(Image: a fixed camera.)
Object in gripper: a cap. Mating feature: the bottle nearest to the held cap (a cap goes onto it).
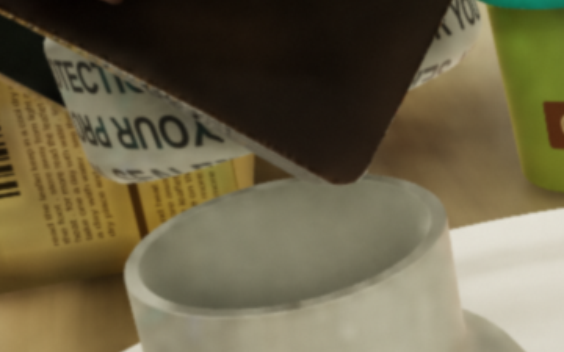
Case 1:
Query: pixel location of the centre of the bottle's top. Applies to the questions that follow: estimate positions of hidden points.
[283, 237]
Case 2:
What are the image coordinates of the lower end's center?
[293, 112]
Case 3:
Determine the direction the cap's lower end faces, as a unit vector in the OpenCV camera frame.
[0.34, 0.92, 0.19]
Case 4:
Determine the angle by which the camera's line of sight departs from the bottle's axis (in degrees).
67
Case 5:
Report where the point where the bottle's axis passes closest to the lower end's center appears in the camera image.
[260, 126]
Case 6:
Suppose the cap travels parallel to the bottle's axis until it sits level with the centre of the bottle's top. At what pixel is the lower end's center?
[315, 223]
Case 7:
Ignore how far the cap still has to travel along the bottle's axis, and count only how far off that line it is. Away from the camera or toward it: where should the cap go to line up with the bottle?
Toward it
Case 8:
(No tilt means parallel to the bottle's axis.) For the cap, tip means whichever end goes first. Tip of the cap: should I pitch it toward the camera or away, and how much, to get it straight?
Away, 12°
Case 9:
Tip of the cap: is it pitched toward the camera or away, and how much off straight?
Toward, 12°
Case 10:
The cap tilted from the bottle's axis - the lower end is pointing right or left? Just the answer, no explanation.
right
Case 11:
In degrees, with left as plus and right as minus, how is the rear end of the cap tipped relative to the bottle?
+9°
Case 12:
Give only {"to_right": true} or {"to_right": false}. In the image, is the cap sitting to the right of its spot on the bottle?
{"to_right": true}
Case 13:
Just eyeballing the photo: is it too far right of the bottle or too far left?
It's too far right.
